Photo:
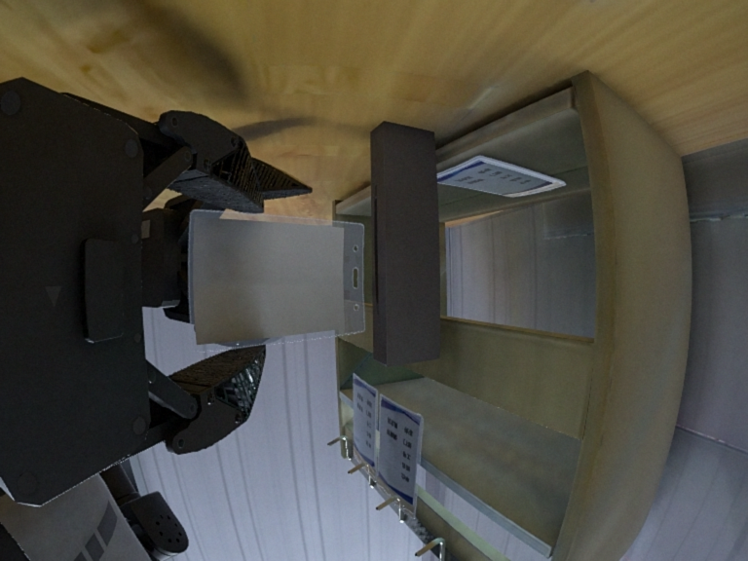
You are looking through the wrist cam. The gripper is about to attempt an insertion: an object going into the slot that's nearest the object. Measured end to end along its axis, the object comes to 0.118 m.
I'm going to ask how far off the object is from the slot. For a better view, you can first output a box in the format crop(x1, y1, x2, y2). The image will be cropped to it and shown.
crop(60, 50, 390, 380)
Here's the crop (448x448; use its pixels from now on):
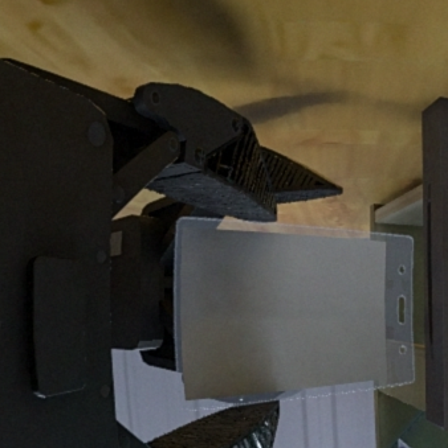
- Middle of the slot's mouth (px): (429, 270)
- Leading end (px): (413, 309)
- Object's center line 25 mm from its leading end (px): (372, 310)
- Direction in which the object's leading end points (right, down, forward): [0.75, -0.02, 0.66]
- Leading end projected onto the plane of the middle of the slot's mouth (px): (428, 309)
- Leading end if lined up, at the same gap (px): (413, 270)
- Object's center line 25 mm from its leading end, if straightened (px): (366, 310)

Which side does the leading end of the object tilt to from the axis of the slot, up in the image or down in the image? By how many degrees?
0.8° down

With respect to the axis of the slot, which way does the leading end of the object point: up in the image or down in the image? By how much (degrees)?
0.8° down

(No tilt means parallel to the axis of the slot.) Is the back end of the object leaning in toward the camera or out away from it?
toward

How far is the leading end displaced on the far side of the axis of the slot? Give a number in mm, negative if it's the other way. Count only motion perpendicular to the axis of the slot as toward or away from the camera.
0.6

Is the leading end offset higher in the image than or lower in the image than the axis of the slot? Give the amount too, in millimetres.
19.9 mm lower
